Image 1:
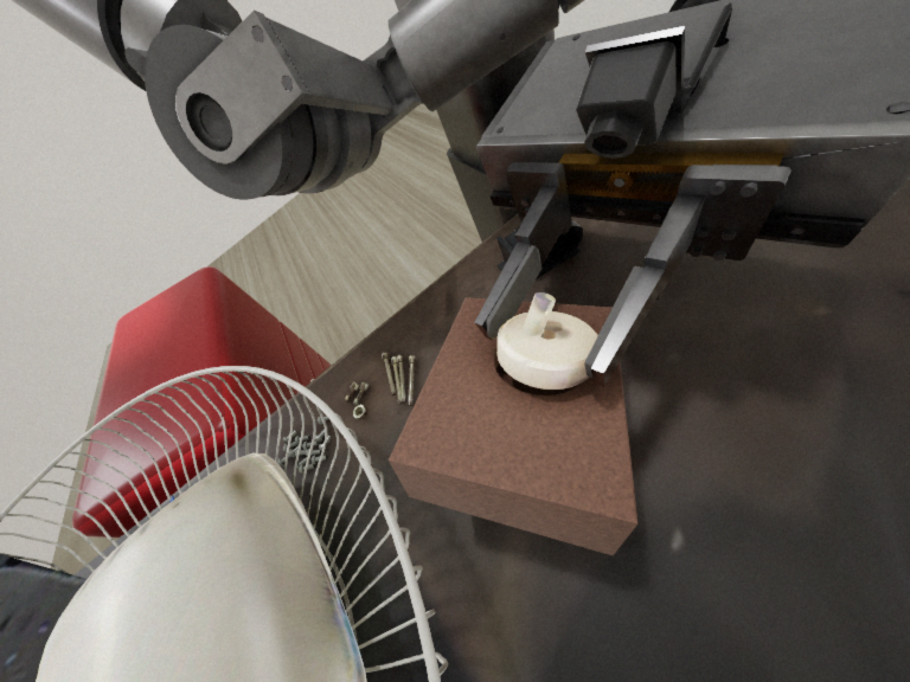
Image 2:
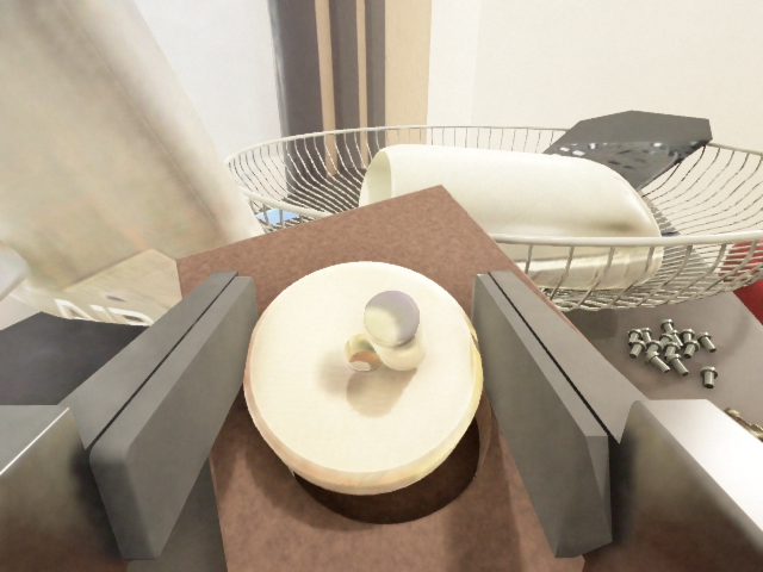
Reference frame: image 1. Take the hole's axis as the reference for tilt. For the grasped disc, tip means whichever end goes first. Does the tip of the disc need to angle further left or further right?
Further right
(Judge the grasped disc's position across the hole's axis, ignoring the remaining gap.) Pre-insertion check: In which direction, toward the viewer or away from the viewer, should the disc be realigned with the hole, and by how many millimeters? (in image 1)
Away from the viewer, 4.2 mm
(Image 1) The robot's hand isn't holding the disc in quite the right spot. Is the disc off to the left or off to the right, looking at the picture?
It's off to the right.
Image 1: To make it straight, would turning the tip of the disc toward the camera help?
No
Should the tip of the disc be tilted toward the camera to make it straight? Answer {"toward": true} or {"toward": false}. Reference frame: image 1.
{"toward": false}
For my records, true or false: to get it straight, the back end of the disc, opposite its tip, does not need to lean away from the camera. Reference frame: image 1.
True
